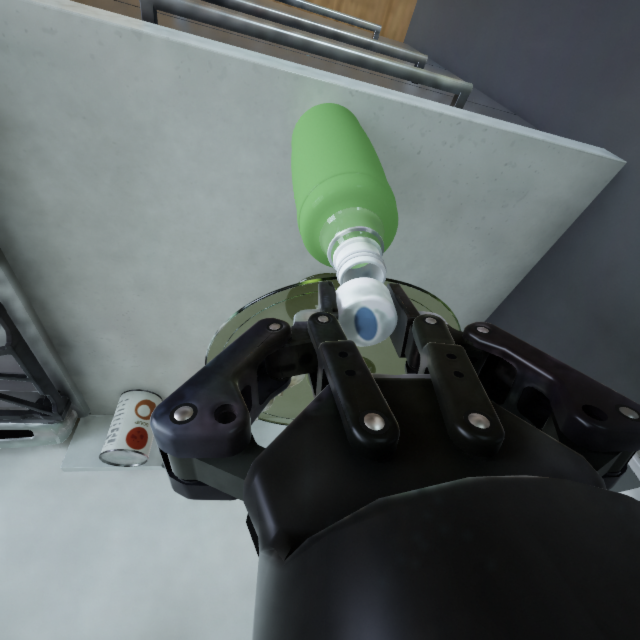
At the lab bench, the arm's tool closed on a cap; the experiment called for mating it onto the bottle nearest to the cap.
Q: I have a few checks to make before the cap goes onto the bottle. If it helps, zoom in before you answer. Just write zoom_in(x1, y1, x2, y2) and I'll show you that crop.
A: zoom_in(300, 230, 430, 360)
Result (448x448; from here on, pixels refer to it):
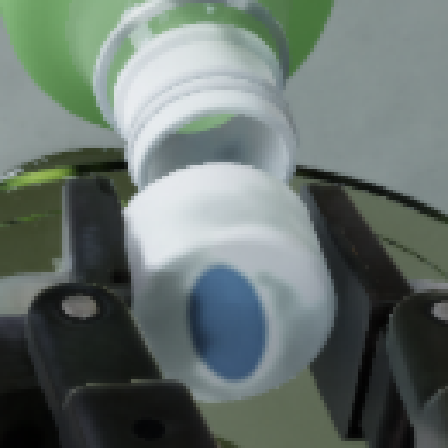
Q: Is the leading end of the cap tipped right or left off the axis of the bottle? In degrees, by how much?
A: 0°
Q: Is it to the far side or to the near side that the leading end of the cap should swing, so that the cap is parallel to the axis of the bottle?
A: Near side
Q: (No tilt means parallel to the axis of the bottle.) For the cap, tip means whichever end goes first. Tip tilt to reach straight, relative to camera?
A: 10° toward the camera.
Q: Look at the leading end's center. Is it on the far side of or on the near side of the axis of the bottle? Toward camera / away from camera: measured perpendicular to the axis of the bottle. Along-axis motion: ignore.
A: Near side
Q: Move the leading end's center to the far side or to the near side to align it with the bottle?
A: Far side
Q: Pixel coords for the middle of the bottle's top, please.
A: x=217, y=170
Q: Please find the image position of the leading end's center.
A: x=209, y=251
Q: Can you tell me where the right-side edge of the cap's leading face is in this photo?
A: x=311, y=224
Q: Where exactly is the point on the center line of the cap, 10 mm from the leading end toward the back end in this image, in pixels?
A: x=220, y=293
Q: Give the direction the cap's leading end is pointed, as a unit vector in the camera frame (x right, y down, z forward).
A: [-0.04, -0.62, 0.78]
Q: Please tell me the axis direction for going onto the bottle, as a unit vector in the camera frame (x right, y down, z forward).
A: [-0.09, -0.74, 0.67]
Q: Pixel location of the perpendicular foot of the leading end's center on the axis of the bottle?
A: x=241, y=257
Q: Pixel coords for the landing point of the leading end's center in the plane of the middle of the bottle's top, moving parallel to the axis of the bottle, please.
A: x=187, y=164
